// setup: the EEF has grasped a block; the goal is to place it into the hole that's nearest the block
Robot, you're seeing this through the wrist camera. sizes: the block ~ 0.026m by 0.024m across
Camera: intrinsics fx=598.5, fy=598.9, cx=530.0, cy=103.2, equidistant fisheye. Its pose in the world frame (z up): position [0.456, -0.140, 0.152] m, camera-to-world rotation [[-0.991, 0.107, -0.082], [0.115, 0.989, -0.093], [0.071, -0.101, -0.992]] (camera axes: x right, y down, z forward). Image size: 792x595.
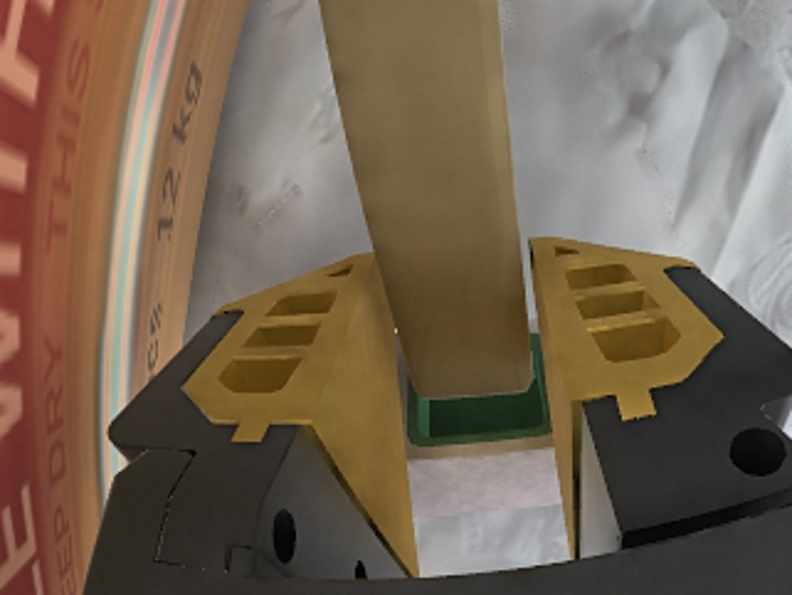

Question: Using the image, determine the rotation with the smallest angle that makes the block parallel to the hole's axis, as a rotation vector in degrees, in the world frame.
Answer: [-2, 0, 0]
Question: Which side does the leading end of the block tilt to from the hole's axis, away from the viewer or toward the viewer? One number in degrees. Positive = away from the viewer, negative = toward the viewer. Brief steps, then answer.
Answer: If it were straight, the block would be seen about 40° from end-on
It's seen about 41° from end-on
Its rear end leans 41 - 40 = 1° away from the viewer, so its leading end points toward the viewer
Answer: -1
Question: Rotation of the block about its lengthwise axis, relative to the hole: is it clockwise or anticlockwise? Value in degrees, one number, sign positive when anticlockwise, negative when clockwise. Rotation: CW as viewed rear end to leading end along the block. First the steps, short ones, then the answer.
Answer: Across its leading end, its midline runs from (421, 364) to (528, 355)
Matched to the hole, that would run from (421, 365) to (528, 354)
So it's rolled about 2° clockwise
Answer: -2
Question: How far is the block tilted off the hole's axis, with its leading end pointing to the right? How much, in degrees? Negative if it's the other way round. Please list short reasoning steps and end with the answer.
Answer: Leading end at (474, 360)
50 mm back along its center line: (441, 177)
If it were straight, that would be at (441, 181)
The difference has a component of 0.1 px to the right
At about 5.57 px/mm, that's 0.1 / 5.57 = 0.0 mm
Its rear end leans asin(0.0 / 50) = 0° that way
Answer: 0
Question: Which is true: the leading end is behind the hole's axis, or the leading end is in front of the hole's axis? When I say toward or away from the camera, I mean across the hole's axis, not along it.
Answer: behind
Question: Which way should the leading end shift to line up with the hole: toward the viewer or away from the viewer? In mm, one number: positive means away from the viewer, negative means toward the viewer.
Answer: -3.9
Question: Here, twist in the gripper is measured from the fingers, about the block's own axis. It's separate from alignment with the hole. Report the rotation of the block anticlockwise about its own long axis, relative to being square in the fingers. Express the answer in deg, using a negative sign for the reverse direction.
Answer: -2
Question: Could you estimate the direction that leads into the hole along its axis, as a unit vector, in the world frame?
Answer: [0.00, 0.85, -0.53]
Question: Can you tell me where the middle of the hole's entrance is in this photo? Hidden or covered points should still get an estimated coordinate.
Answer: (479, 386)
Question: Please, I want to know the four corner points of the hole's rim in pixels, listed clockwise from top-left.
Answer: (419, 350), (534, 338), (548, 426), (417, 438)
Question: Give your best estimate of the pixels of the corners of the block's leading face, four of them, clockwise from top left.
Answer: (423, 329), (524, 320), (532, 394), (418, 403)
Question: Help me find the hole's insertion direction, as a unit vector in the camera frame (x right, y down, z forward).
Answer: [0.06, 0.89, 0.44]
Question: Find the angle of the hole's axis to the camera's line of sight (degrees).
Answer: 37
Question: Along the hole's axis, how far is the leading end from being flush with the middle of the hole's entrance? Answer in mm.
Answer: 5.1 mm
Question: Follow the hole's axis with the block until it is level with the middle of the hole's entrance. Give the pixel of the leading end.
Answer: (477, 374)
